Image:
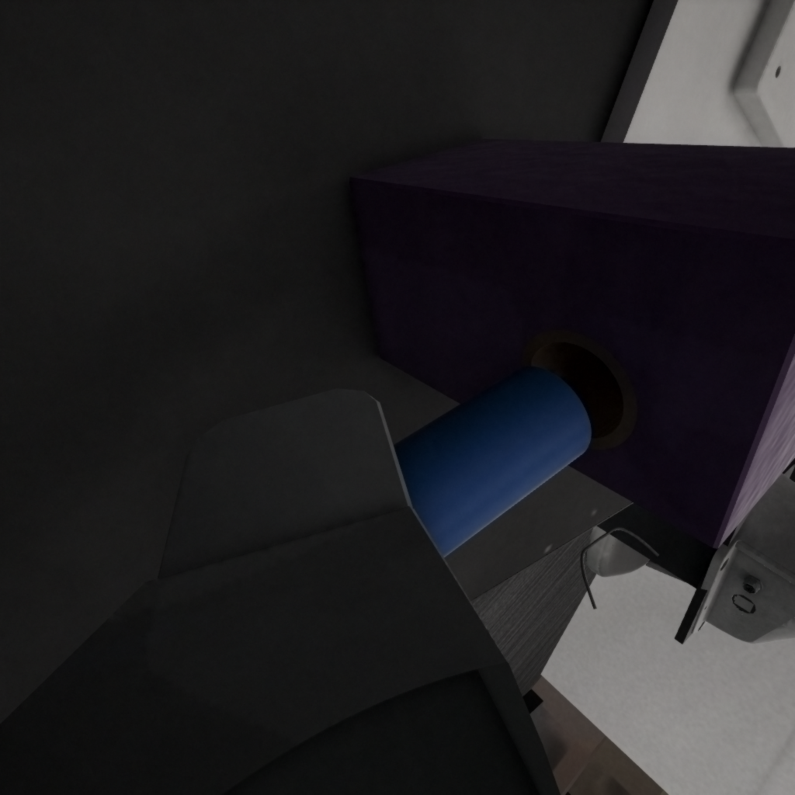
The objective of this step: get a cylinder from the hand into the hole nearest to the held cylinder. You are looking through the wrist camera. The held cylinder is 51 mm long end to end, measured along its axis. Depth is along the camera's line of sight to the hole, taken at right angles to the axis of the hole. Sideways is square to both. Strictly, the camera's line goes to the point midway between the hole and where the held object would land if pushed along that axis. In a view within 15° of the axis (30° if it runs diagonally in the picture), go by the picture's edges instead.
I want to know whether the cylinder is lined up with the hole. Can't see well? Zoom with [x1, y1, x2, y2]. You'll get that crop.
[320, 200, 730, 610]
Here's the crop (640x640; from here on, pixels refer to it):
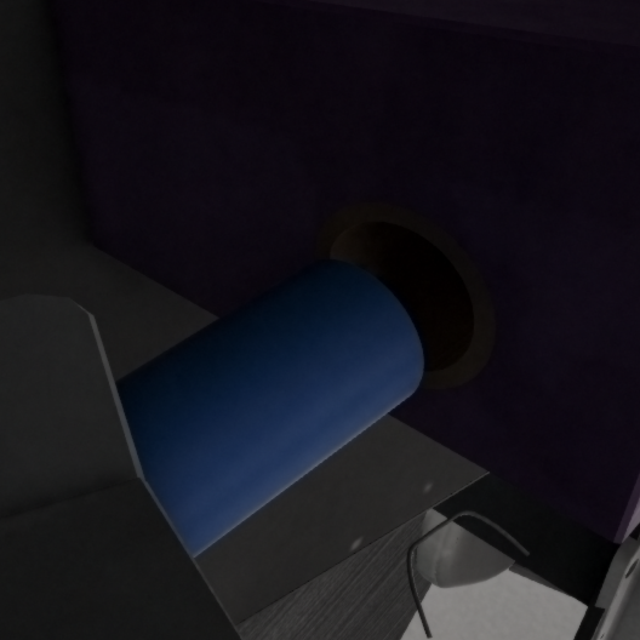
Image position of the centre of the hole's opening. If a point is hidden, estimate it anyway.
[394, 297]
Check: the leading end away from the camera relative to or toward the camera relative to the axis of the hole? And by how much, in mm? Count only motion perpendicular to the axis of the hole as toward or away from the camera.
toward, 2.6 mm
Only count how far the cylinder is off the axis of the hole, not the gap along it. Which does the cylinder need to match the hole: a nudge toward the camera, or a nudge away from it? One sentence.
It needs a nudge away from the camera.
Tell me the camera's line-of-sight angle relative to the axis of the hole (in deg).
46°
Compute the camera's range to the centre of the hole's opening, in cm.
8.2 cm
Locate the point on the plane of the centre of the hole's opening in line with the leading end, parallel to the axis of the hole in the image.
[412, 289]
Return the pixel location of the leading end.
[360, 326]
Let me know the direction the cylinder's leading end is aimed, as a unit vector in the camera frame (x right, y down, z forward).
[0.81, -0.46, 0.36]
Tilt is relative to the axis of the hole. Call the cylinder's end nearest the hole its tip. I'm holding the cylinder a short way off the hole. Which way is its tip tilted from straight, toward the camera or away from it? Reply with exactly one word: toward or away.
toward
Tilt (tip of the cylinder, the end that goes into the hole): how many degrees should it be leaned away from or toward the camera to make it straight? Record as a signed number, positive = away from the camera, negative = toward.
5°
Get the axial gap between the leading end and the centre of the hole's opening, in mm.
8.1 mm
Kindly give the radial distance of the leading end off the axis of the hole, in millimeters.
2.7 mm
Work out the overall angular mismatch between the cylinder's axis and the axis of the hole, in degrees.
5°
